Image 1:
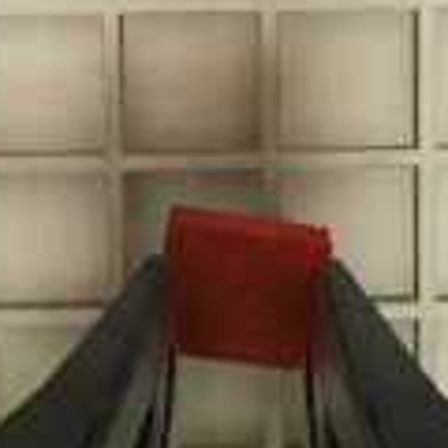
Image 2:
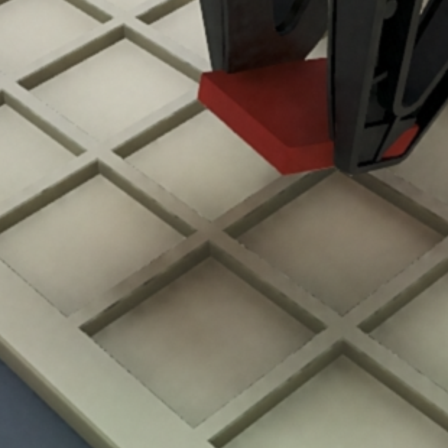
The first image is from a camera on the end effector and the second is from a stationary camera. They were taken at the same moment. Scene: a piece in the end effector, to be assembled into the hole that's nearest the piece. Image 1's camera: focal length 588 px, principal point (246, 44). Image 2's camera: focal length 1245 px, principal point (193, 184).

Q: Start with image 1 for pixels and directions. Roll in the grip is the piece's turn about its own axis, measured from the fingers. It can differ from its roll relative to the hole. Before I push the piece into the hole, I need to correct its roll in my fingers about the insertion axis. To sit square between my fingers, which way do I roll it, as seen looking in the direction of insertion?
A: Counterclockwise
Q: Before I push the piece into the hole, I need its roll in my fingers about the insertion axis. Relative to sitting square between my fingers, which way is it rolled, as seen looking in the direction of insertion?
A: Clockwise
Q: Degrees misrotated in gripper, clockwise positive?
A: +10°
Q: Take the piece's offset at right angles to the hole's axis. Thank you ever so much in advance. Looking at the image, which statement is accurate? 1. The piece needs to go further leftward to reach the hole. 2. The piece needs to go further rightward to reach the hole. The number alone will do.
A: 1
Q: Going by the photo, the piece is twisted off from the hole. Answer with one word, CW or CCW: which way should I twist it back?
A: CCW
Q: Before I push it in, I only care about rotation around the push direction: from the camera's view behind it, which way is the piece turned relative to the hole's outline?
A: Clockwise
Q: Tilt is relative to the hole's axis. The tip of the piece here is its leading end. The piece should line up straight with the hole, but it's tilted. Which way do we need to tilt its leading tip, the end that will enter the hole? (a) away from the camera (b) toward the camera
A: a
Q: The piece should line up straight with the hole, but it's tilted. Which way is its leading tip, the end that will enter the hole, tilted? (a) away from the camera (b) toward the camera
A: b
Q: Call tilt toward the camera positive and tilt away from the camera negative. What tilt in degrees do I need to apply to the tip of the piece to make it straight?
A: -17°
